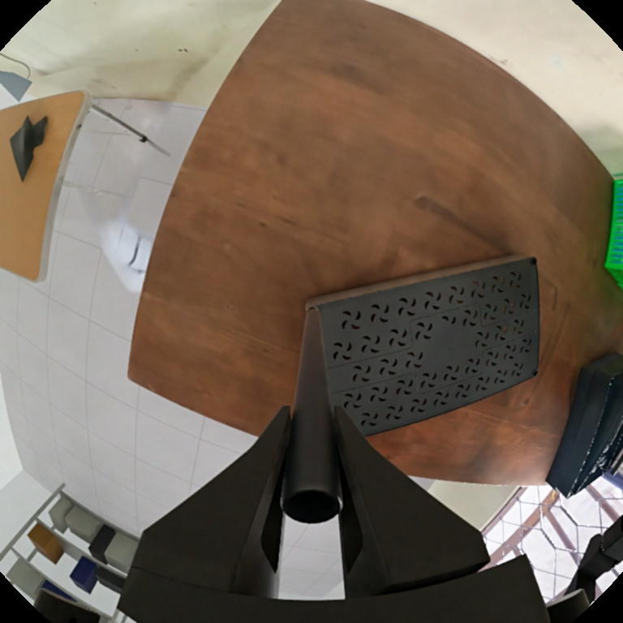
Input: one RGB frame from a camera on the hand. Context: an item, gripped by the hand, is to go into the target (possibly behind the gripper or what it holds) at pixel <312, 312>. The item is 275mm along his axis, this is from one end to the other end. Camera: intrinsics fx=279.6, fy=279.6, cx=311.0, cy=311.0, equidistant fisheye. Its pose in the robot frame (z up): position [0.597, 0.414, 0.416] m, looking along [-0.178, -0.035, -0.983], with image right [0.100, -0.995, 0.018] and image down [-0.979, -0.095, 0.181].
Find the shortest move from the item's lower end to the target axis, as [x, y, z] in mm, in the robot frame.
[-4.3, -0.3, 0.0]
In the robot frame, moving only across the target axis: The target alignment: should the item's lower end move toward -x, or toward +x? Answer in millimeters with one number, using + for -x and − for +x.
4.3
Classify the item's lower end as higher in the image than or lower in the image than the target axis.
higher
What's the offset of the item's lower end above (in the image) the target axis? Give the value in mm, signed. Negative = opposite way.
4.3
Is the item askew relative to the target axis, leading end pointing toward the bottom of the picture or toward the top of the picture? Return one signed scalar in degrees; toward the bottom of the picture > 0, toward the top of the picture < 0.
1
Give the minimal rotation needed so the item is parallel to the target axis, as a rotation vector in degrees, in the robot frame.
[1, 0, 0]
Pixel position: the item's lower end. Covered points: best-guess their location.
x=313, y=313
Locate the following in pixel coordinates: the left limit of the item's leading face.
x=307, y=313
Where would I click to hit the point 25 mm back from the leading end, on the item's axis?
x=313, y=317
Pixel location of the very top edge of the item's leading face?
x=313, y=308
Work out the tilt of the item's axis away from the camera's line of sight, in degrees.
10
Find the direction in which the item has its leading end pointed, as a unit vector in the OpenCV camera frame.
[0.01, -0.17, 0.99]
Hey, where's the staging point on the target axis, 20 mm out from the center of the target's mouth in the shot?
x=312, y=315
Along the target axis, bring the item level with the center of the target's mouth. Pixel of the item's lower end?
x=312, y=308
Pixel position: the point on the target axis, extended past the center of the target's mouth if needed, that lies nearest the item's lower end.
x=312, y=317
